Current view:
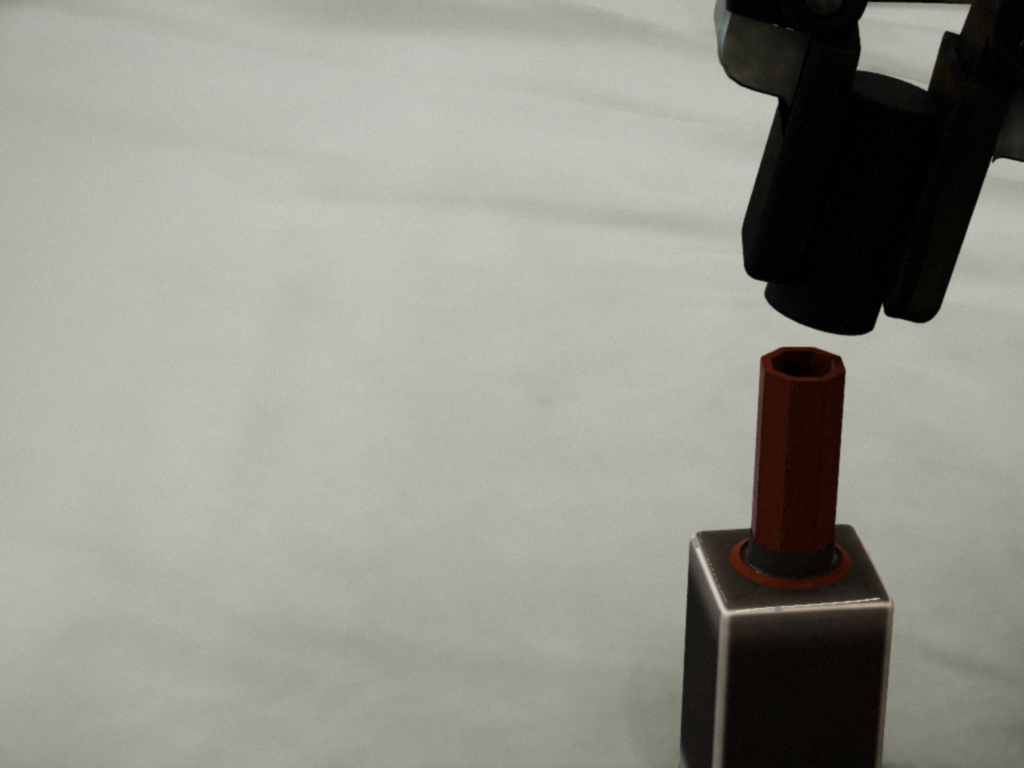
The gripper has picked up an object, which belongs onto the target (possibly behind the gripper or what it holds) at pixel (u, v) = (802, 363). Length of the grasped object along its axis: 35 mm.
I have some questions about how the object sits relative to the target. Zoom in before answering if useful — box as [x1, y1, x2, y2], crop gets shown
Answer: [504, 0, 1024, 520]
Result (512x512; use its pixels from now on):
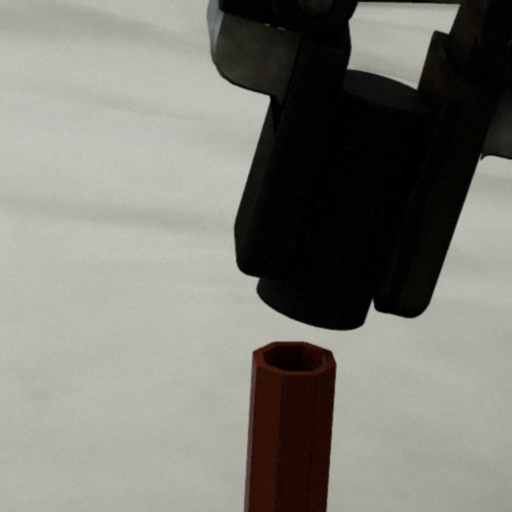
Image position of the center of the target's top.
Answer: [294, 358]
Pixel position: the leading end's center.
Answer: [309, 306]
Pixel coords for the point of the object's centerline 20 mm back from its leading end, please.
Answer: [350, 183]
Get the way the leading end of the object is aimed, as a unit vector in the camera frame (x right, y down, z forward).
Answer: [-0.26, 0.89, 0.38]
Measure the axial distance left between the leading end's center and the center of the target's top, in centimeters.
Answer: 0.7
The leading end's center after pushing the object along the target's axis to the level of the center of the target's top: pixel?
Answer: [307, 346]
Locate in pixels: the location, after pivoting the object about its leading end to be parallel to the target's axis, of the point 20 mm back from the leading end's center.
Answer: [317, 181]
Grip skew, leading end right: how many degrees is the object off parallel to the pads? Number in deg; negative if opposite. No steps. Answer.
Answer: -1
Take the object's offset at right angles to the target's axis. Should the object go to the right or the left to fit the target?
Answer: It should go to the left.
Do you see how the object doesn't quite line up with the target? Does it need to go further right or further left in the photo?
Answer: It needs to go further left.
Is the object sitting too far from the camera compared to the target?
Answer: Yes
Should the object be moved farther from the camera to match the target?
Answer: No
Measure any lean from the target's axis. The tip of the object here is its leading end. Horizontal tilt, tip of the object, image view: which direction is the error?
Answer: Left
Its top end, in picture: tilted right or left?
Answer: right
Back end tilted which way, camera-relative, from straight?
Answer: Away from the camera.
